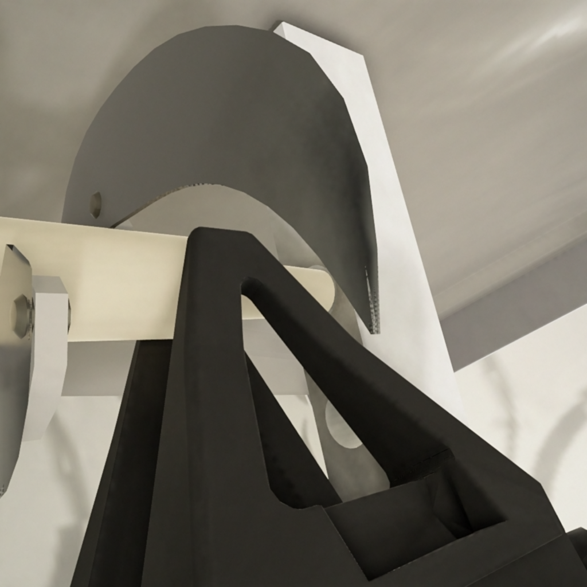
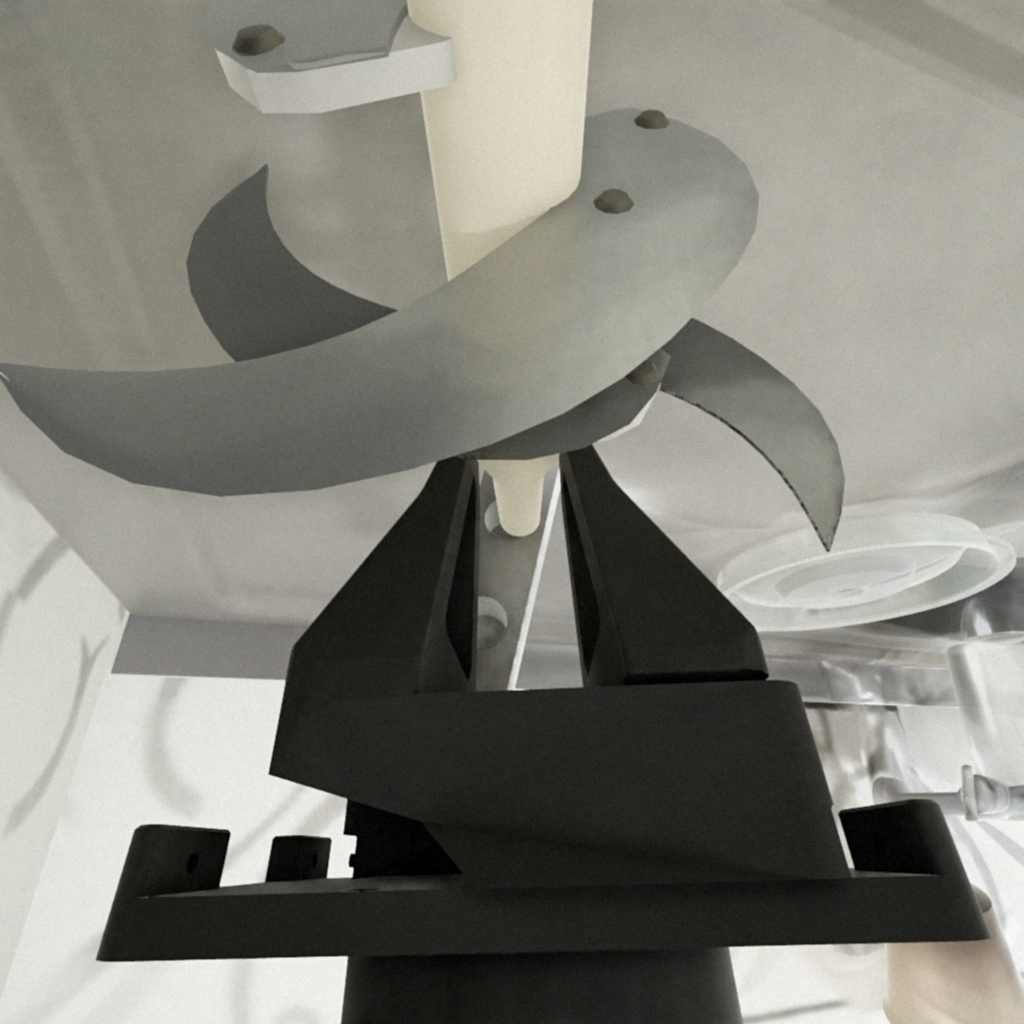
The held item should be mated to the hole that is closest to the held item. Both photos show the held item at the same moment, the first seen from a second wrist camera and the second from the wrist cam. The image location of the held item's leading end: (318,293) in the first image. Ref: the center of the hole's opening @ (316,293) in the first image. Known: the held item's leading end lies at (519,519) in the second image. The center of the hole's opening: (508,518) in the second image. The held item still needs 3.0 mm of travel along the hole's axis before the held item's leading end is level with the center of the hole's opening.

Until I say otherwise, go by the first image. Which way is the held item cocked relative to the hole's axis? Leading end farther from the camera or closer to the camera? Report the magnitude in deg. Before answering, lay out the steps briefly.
If it were straight, the held item would be seen about 45° from end-on
It's seen about 48° from end-on
Its back end leans 48 - 45 = 3° farther from the camera, so its leading end points closer to the camera
Answer: closer, 3°

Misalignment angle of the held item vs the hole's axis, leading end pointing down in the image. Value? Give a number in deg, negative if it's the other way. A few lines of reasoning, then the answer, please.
Leading end at (318,293)
50 mm back along its center line: (135,285)
If it were straight, that would be at (141,297)
The difference has a component of 12.0 px up in the image
At about 4.97 px/mm, that's 12.0 / 4.97 = 2.4 mm
Its back end leans asin(2.4 / 50) = 3° that way, so its leading end points down in the image
Answer: 3

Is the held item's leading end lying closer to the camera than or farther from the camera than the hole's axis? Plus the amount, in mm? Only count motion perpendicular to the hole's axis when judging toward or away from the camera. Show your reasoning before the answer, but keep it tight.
The first image: leading end at (318,293), hole at (316,293)
The second image: leading end at (519,519), hole at (508,518)
Let g be the gap along the axis, d the offset away from the first image's camera, and s the offset downward in the first image
s ≈ 0.0 mm
In the first image it looks -0.7 mm out along the axis: 0.71 g + 0.71 d = -0.7
In the second image it looks 3.4 mm across the axis (right is positive): -0.85 d - 0.53 s = 3.4
Solving: g = 3.0 mm, d = -4.0 mm
Answer: closer, 4.0 mm
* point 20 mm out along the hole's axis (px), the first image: (258,294)
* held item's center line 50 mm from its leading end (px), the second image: (515,404)
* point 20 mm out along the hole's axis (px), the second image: (507,484)
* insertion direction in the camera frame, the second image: [0.01, 0.47, 0.88]
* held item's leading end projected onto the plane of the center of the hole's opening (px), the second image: (519,523)
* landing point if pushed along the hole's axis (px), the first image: (326,292)
